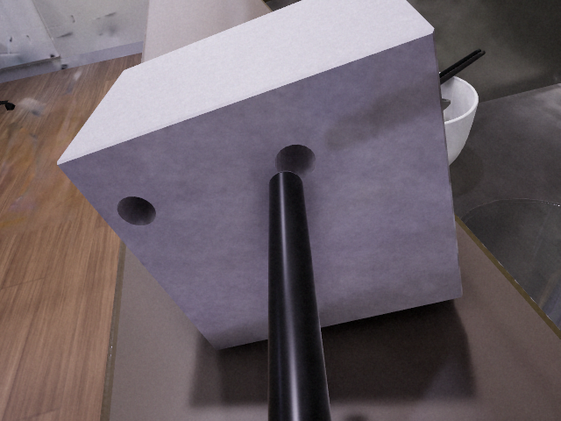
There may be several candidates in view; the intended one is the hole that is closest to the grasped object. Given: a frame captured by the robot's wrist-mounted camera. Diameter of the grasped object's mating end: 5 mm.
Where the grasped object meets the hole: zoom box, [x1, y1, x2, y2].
[150, 110, 390, 350]
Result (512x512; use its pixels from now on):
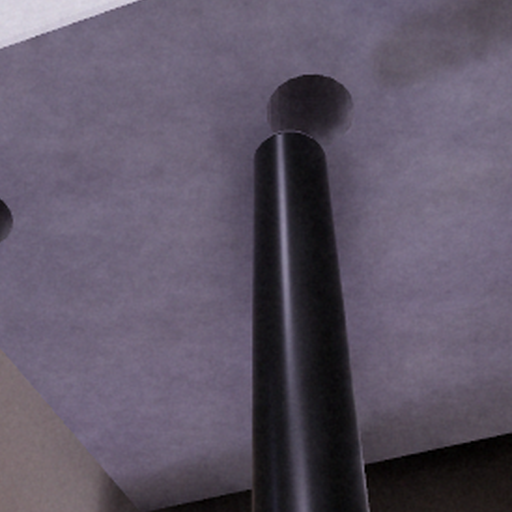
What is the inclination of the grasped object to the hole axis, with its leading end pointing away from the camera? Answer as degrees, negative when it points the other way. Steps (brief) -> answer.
If it were straight, the grasped object would be seen about 36° from end-on
It's seen about 39° from end-on
Its tail end leans 39 - 36 = 3° farther from the camera, so its leading end points closer to the camera
So: -3
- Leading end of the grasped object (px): (288, 152)
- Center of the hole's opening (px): (310, 112)
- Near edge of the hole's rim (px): (308, 74)
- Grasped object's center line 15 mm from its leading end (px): (300, 339)
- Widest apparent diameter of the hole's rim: 88 px
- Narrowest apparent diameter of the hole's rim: 73 px
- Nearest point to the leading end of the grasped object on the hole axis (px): (313, 151)
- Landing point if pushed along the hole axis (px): (287, 113)
